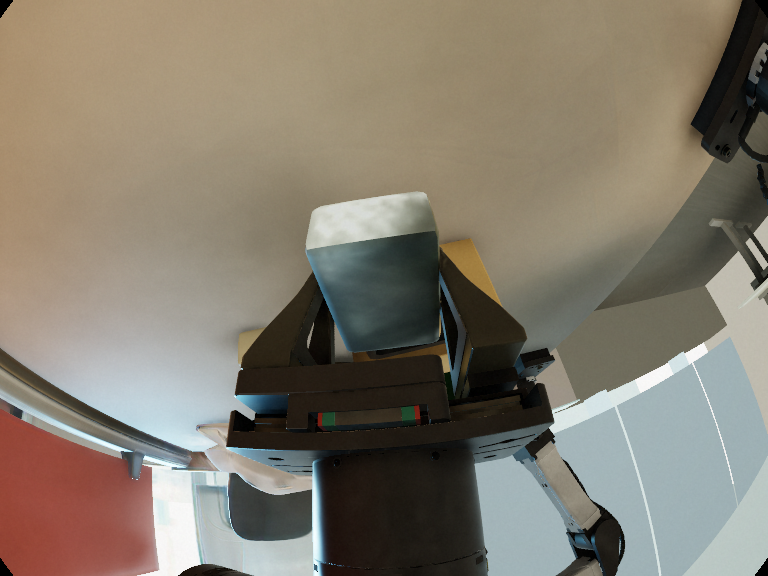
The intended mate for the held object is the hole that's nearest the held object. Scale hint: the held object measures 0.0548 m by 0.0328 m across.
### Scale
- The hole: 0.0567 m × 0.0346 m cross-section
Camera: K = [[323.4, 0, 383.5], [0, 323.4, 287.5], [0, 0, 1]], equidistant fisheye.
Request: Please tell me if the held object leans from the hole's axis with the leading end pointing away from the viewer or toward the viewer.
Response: toward

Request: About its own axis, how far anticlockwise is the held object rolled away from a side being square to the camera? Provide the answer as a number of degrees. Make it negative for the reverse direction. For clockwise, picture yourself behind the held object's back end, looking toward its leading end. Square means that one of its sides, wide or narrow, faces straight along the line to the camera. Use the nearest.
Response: -6

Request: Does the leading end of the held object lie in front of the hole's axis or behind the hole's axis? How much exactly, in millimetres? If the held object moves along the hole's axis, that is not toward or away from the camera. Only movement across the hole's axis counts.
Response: 10 mm in front

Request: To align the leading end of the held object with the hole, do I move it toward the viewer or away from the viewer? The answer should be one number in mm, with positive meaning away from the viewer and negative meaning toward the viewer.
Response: 10

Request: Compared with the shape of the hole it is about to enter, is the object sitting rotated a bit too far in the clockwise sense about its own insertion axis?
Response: Yes
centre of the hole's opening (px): [410, 323]
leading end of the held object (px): [391, 327]
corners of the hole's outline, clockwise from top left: [364, 311], [444, 292], [459, 336], [373, 356]
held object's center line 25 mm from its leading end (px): [386, 301]
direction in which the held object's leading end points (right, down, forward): [0.14, 0.66, 0.74]
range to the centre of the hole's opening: 21.3 cm
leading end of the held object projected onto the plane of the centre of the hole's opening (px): [394, 339]
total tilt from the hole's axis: 8°
